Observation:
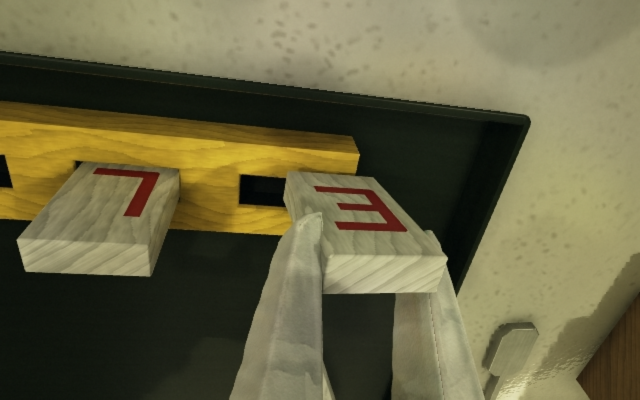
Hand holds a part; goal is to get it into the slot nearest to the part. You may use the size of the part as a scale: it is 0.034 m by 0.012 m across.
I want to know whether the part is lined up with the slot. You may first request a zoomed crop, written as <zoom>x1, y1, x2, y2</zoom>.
<zoom>190, 0, 540, 350</zoom>
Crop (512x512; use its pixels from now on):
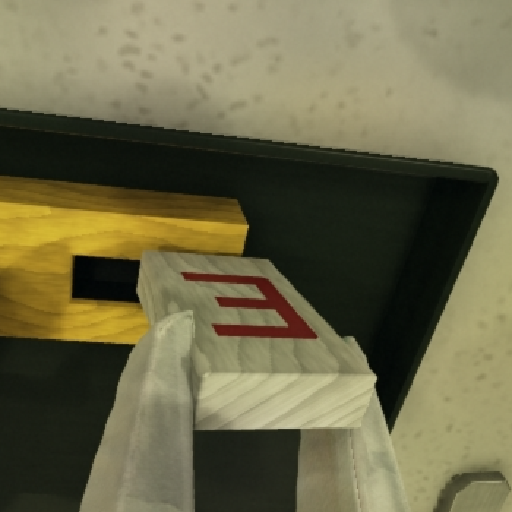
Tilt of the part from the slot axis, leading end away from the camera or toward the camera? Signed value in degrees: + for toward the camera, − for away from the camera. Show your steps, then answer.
Leading end at [203, 275]
50 mm back along its center line: [275, 384]
If it were straight, that would be at [235, 408]
The difference has a component of 14.3 px toward the camera
At about 4.04 px/mm, that's 14.3 / 4.04 = 3.5 mm
Its rear end leans asin(3.5 / 50) = 4° that way, so its leading end points away from the camera
=> -4
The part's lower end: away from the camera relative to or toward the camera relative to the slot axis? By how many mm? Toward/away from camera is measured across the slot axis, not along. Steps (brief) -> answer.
Leading end at [203, 275], slot at [140, 284]
Gap along the axis ≈ 6.3 mm
Pushed straight in, it lands at [200, 263]
Its miss has a component of 11.7 px toward the camera
Scale that way ≈ 3.25 px/mm
Offset = 11.7 / 3.25 = 3.6 mm
=> Toward, 3.6 mm
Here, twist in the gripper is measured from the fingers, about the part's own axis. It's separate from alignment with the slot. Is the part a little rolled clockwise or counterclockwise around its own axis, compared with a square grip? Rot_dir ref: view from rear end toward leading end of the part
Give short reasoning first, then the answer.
Across its leading end, its midline runs from [138, 271] to [264, 279]
Square in the fingers, that would run from [142, 257] to [260, 291]
So it's rolled about 12° counterclockwise
=> Counterclockwise
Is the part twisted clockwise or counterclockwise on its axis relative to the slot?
Clockwise
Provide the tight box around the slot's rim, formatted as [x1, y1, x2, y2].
[69, 255, 210, 311]
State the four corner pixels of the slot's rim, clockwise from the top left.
[72, 255], [210, 266], [202, 311], [69, 302]
